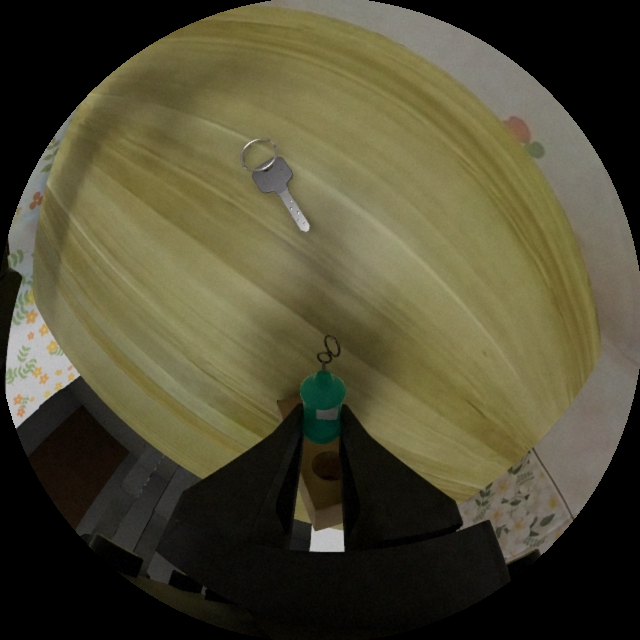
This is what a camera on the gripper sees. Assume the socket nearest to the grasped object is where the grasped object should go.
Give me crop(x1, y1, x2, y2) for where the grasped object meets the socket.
crop(190, 310, 420, 540)
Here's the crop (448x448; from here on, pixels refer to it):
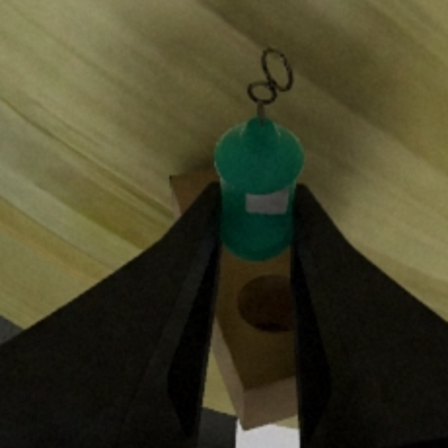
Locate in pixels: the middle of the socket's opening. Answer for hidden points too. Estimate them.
x=274, y=303
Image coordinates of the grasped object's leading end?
x=256, y=229
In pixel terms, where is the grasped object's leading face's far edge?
x=259, y=198
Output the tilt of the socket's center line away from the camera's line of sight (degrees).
34.1
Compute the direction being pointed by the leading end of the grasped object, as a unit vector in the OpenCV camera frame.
[-0.01, 0.83, 0.55]
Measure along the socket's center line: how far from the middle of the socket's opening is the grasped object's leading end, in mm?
34.8 mm
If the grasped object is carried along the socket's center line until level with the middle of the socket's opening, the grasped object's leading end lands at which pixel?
x=252, y=303
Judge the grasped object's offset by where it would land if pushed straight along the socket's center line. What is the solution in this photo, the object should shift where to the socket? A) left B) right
B
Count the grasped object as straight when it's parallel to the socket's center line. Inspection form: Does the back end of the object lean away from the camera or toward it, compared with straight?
The back end leans 14.8° toward the camera.
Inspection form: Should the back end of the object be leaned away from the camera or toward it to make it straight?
The back end should be leaned 14.8° away from the camera.
